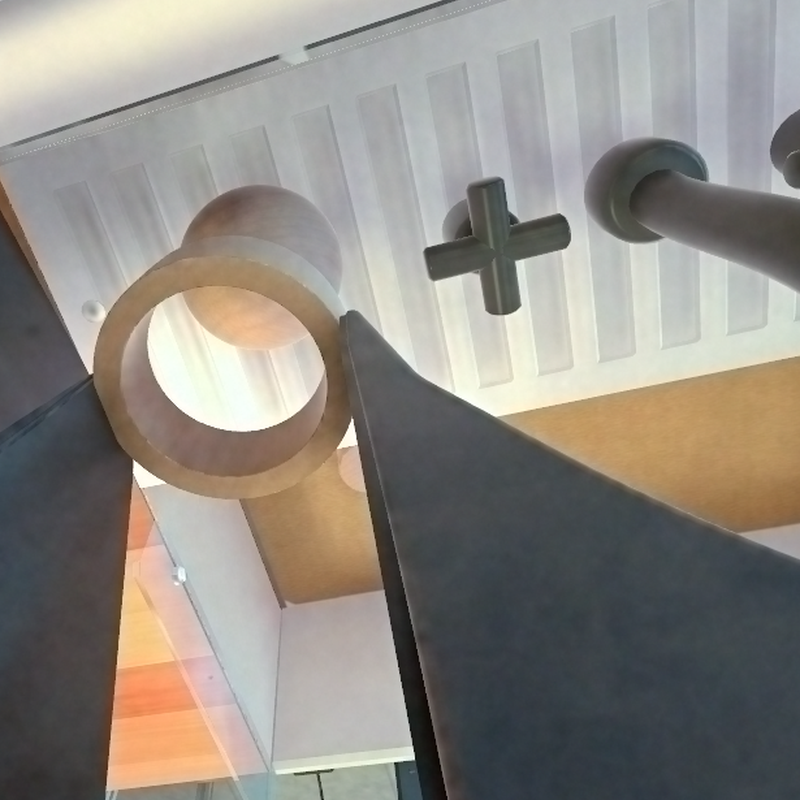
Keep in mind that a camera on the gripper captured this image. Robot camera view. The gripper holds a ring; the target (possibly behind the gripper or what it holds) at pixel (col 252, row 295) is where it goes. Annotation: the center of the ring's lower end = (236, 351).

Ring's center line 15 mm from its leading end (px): (223, 386)
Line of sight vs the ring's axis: 23°
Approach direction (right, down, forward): [0.08, -0.41, 0.91]
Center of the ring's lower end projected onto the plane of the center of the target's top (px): (251, 297)
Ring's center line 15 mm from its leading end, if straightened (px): (224, 390)

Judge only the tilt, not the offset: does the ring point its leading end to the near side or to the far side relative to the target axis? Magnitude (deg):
Far side, 3°

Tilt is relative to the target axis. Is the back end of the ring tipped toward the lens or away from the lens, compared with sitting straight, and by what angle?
Toward the lens, 3°

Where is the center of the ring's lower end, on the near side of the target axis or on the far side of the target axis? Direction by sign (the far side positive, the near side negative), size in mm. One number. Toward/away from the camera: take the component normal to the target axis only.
0.6
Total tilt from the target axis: 3°
